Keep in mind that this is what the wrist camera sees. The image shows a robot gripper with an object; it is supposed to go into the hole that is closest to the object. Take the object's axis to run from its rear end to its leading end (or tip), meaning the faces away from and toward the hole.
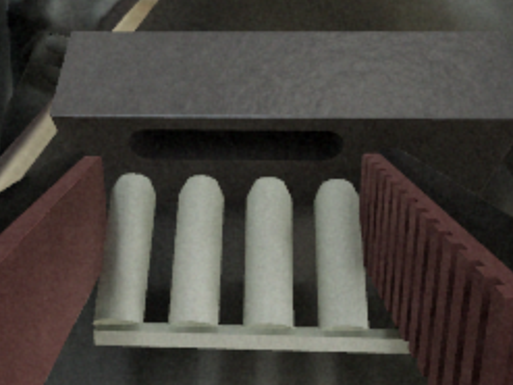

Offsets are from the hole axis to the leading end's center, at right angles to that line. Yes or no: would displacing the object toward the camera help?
No
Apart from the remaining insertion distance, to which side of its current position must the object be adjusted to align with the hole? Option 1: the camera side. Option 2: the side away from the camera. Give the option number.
2
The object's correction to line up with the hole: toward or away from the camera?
Away
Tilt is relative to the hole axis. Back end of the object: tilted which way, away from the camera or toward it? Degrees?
Away from the camera, 6°
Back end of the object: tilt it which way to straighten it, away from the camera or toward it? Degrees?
Toward the camera, 6°
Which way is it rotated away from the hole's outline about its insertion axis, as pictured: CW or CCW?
CW
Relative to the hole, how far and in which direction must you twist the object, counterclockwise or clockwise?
Twist it 2° counterclockwise.
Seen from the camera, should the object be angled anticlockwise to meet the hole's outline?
Yes
